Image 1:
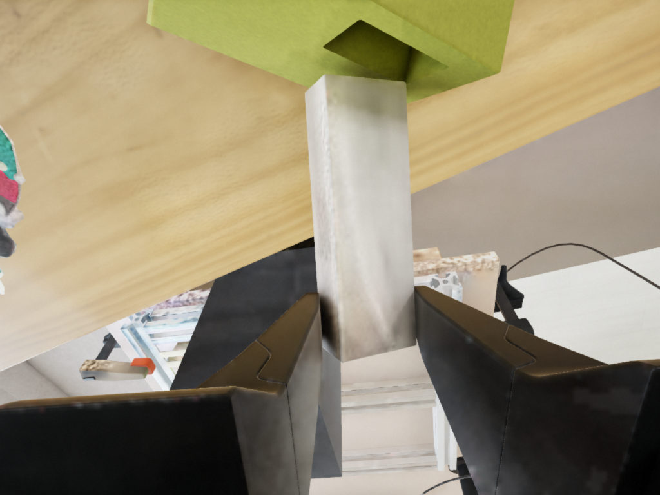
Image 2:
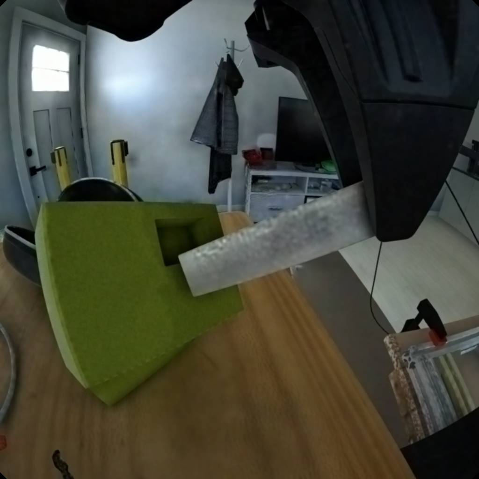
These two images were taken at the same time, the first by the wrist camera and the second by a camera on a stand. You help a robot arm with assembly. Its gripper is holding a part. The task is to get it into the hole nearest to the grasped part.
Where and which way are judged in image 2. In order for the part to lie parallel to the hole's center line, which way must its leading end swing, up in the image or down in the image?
up

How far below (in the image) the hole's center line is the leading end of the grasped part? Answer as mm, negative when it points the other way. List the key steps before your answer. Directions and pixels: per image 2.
Leading end at (202, 268), hole at (187, 239)
Gap along the axis ≈ 4.2 mm
Pushed straight in, it lands at (194, 270)
Its miss has a component of 32.4 px down in the image
Scale that way ≈ 2.6 px/mm
Offset = 32.4 / 2.6 = 12.5 mm
=> 12.5

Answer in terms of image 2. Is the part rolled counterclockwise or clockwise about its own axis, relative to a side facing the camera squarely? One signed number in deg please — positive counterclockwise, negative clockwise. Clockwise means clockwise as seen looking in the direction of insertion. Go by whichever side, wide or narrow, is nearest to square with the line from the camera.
3

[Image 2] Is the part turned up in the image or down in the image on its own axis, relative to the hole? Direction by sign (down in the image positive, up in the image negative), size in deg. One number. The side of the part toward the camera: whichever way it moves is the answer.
6

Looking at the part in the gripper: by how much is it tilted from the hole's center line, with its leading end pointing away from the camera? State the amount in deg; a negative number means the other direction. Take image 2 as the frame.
-14

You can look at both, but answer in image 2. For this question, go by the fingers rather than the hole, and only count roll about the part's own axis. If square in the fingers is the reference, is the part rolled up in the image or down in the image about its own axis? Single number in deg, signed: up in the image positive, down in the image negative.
22

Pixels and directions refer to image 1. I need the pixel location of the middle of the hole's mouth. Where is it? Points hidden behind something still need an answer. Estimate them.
(385, 57)

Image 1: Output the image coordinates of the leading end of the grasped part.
(354, 86)

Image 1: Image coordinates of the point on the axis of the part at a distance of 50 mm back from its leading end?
(363, 264)

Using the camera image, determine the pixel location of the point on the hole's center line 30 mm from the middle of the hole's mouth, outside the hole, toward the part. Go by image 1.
(363, 176)

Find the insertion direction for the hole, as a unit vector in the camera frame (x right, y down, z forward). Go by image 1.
[0.18, -0.98, -0.04]

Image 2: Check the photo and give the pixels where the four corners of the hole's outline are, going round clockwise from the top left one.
(154, 219), (205, 217), (215, 255), (165, 266)

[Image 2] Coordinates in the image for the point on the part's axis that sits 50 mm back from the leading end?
(335, 219)

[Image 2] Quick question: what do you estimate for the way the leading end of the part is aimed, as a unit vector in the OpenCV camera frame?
[-0.87, 0.34, 0.35]

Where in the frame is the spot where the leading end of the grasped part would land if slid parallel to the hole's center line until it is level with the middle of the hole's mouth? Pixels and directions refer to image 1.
(357, 71)

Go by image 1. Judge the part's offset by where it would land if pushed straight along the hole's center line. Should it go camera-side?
Yes.

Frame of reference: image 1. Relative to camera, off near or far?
Far
